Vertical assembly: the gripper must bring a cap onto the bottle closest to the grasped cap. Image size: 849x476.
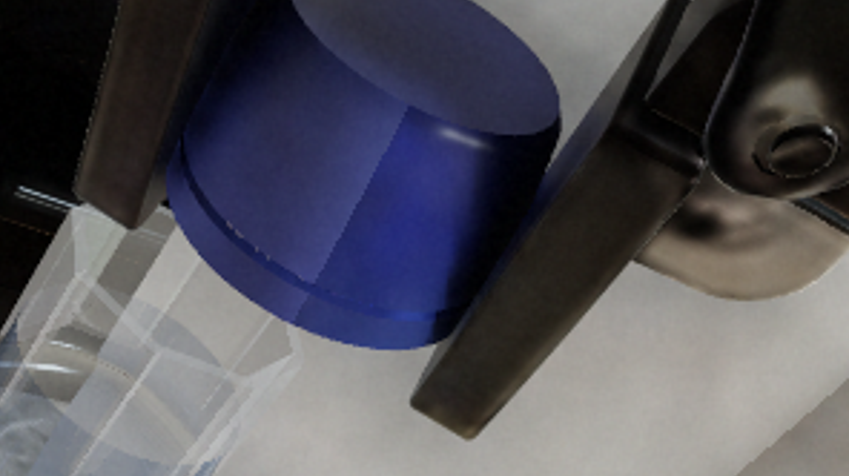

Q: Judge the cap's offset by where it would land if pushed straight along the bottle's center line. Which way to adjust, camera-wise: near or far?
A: Near.
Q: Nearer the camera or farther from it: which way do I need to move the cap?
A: Nearer the camera.
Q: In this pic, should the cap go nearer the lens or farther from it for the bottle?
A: Nearer
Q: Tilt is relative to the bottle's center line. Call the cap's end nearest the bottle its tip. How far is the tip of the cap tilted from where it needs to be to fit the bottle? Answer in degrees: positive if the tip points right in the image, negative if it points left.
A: +7.3°
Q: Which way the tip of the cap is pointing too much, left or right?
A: It points too much to the right.
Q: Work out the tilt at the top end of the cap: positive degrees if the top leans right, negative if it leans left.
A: -7.3°
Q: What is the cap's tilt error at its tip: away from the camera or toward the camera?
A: The tip is off by 8.8° away from the camera.
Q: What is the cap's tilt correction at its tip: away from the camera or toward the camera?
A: The tip needs 8.8° toward the camera.
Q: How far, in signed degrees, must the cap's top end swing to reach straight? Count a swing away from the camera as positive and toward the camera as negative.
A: +8.8°
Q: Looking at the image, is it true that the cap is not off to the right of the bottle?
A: No
